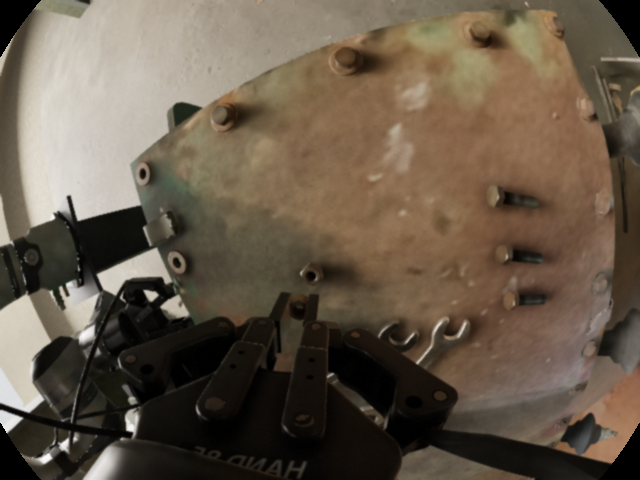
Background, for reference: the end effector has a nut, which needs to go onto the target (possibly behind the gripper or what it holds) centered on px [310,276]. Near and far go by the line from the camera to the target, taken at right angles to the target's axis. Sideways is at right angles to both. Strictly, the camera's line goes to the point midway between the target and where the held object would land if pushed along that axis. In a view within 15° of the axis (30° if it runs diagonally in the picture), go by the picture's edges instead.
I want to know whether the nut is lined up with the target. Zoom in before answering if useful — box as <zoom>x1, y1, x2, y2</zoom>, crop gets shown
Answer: <zoom>260, 250, 360, 350</zoom>
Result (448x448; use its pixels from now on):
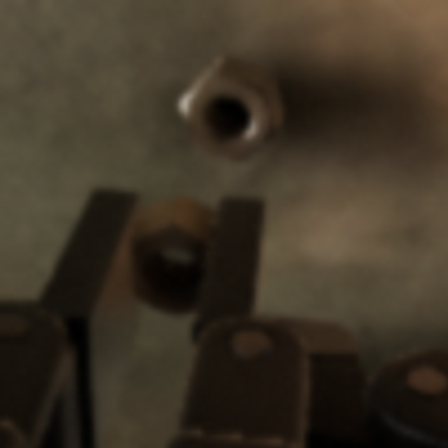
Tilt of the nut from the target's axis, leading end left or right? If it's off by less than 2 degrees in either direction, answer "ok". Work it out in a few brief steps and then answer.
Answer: Leading end at (181, 238)
10 mm back along its center line: (172, 279)
If it were straight, that would be at (163, 273)
The difference has a component of 10.6 px right
At about 7.29 px/mm, that's 10.6 / 7.29 = 1.5 mm
Its back end leans asin(1.5 / 10) = 9° that way, so its leading end points left
So: Left
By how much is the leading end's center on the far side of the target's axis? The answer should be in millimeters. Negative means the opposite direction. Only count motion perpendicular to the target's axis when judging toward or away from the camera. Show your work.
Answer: Leading end at (181, 238), target at (227, 119)
Gap along the axis ≈ 26.0 mm
Pushed straight on, it lands at (220, 162)
Its miss has a component of 42.1 px away from the camera
Scale that way ≈ 5.4 px/mm
Offset = 42.1 / 5.4 = 7.8 mm
So: 7.8
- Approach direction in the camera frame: [0.18, -0.26, 0.95]
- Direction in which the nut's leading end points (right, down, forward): [0.06, -0.35, 0.93]
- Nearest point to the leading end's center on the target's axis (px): (189, 190)
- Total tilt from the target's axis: 9 degrees
